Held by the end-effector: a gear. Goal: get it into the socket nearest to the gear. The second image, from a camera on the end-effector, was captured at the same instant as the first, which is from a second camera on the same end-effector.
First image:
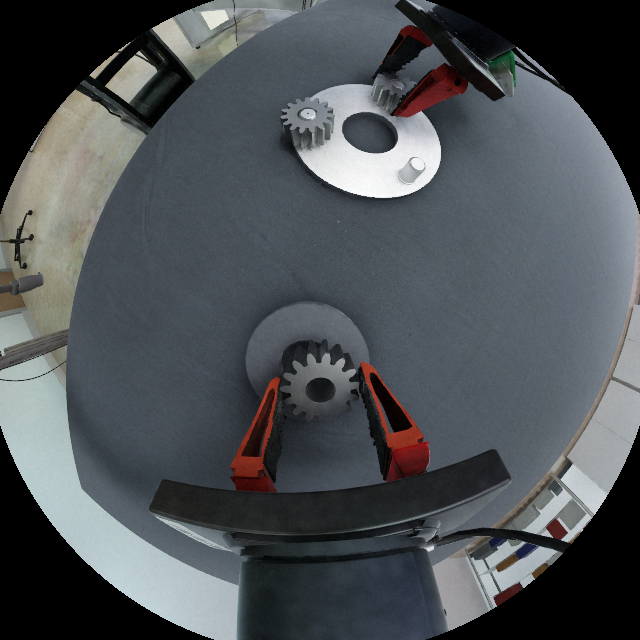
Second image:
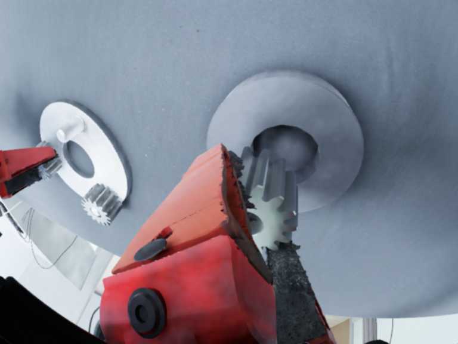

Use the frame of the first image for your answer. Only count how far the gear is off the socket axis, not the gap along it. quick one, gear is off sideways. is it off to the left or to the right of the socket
to the right
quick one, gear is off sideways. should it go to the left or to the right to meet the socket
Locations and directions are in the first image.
to the left
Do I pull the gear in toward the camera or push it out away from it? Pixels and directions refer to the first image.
Push it out away from the camera, 11 mm.
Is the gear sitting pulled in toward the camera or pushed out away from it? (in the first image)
Pulled in toward the camera, 11 mm.
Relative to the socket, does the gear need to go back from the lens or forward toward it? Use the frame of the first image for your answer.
Back from the lens, 11 mm.
